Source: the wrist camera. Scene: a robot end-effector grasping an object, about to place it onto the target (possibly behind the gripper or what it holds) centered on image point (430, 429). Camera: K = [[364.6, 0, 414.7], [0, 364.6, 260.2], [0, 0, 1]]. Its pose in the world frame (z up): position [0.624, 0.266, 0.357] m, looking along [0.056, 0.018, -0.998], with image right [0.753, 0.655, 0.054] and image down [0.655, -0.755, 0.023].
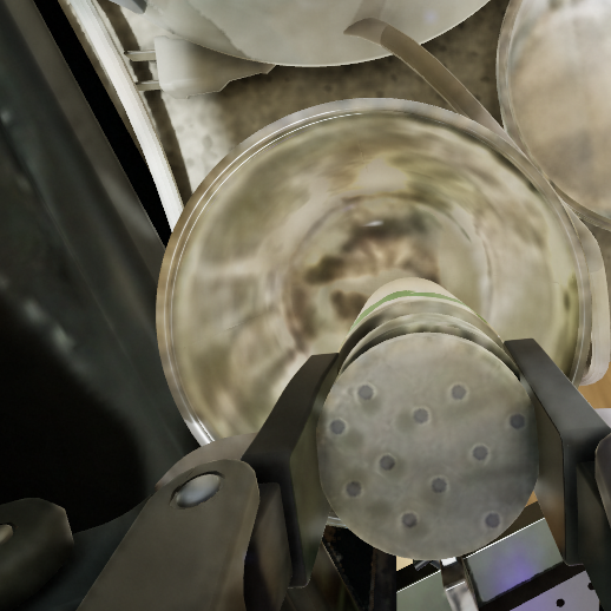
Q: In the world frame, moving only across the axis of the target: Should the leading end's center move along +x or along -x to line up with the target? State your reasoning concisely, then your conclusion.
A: Move right ≈ 0.9 mm, along [0.62, 0.78, 0.00]
Move farther from the camera ≈ 0.3 mm, along [0.78, -0.62, 0.00]
x: 0.9 × 0.62 + 0.3 × 0.78 = 0.8 mm
Answer: +x
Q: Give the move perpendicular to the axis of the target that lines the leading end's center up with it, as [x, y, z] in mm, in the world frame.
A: [0.7, 0.5, 0.0]
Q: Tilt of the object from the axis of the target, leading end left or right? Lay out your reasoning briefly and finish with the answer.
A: Leading end at (427, 436)
10 mm back along its center line: (429, 469)
If it were straight, that would be at (432, 469)
The difference has a component of 3.6 px left
At about 6.45 px/mm, that's 3.6 / 6.45 = 0.6 mm
Its back end leans asin(0.6 / 10) = 3° that way, so its leading end points right
Answer: right
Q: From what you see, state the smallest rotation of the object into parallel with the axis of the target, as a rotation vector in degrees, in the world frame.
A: [-2, 2, 0]
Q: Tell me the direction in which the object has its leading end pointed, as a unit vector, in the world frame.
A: [0.04, 0.04, -1.00]
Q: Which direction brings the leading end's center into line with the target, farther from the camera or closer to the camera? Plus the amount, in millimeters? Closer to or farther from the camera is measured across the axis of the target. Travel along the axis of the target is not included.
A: 0.3 mm farther
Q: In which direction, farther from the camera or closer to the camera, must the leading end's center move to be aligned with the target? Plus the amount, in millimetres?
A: 0.3 mm farther
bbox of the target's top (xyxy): [322, 323, 535, 534]
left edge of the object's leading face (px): (322, 455)
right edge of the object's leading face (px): (532, 417)
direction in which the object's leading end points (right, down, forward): [0.00, -0.03, 1.00]
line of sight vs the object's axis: 27°
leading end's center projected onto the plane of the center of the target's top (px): (426, 429)
